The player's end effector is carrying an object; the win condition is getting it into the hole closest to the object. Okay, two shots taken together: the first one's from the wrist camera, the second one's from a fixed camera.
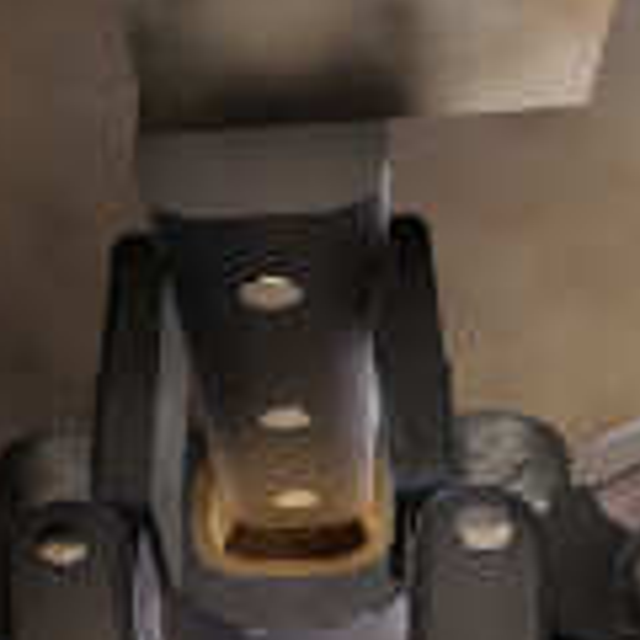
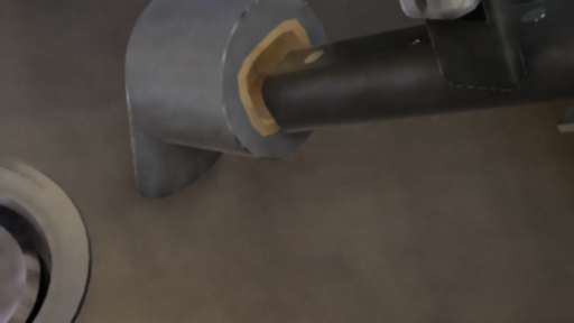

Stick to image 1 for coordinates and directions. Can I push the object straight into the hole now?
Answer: Not yet. Tilt the object's back end 14° away from the camera, pivoting on its leading end. Move the object 1.6 mm left and 3.9 mm toward the camera. Then guide it straight in.
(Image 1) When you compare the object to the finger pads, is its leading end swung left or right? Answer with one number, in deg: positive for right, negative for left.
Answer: 0
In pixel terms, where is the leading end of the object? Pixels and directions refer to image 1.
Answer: x=298, y=474
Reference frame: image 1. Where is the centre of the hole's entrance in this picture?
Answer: x=291, y=506
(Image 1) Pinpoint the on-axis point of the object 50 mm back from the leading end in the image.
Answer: x=283, y=373
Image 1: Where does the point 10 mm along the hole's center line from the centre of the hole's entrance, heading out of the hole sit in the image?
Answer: x=289, y=478
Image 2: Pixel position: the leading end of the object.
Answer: x=292, y=90
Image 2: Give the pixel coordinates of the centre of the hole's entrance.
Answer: x=279, y=76
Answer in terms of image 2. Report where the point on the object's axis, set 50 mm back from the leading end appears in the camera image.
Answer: x=408, y=71
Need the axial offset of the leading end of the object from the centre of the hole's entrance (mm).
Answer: 4.6 mm
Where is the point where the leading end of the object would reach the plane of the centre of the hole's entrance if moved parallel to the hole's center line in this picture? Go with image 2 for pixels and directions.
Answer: x=281, y=89
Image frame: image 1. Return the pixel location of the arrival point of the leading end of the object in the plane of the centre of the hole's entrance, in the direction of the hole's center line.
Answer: x=299, y=487
